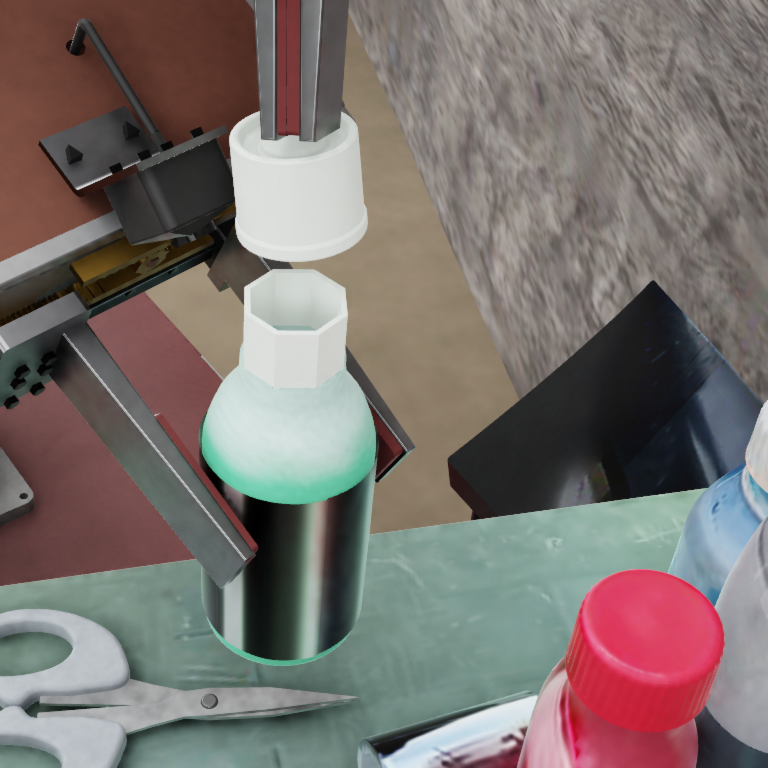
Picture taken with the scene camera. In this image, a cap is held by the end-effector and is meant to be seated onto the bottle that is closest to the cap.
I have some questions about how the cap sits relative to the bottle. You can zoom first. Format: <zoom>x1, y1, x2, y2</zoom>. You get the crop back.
<zoom>150, 90, 460, 400</zoom>
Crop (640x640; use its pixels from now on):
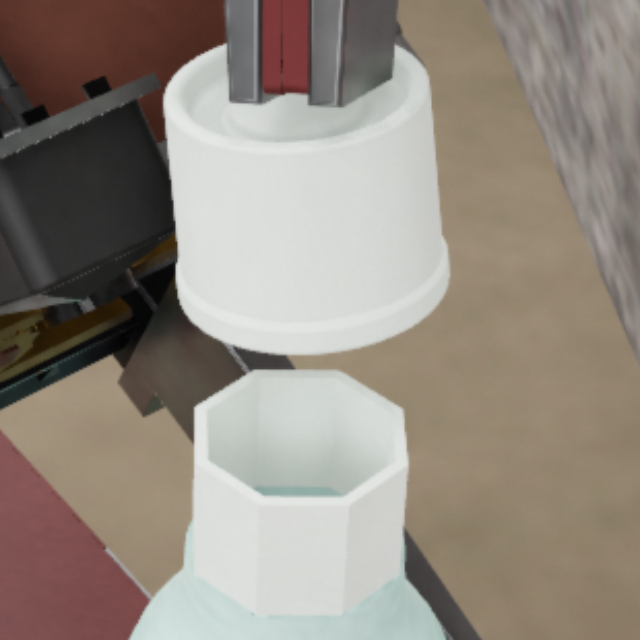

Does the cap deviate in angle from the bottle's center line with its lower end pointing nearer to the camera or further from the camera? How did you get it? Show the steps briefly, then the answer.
If it were straight, the cap would be seen about 53° from end-on
It's seen about 60° from end-on
Its tail end leans 60 - 53 = 7° further from the camera, so its lower end points nearer to the camera
Answer: nearer

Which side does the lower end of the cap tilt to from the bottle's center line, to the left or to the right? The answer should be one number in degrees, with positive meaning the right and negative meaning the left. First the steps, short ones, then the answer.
Lower end at (314, 291)
20 mm back along its center line: (300, 135)
If it were straight, that would be at (321, 145)
The difference has a component of 20.9 px to the left
At about 9.07 px/mm, that's 20.9 / 9.07 = 2.3 mm
Its tail end leans asin(2.3 / 20) = 7° that way, so its lower end points to the right
Answer: +7

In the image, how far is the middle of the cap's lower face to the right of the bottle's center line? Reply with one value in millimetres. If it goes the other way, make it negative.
+0.9

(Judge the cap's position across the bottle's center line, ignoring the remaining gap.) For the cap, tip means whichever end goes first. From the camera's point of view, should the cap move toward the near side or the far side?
Toward the near side.

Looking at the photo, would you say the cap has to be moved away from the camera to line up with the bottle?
No

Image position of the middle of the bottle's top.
(300, 435)

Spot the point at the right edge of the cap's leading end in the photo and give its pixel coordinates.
(450, 284)

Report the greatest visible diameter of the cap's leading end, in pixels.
271

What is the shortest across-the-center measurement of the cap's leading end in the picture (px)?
138

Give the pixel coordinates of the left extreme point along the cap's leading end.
(179, 297)

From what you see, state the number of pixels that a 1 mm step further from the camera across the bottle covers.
5.6

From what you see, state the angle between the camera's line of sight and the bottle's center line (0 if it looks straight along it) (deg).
50

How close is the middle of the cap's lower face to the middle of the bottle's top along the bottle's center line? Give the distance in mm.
10.7 mm

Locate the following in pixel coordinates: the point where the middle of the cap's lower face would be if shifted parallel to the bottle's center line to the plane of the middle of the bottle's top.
(311, 364)

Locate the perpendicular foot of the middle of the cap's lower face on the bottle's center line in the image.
(303, 361)
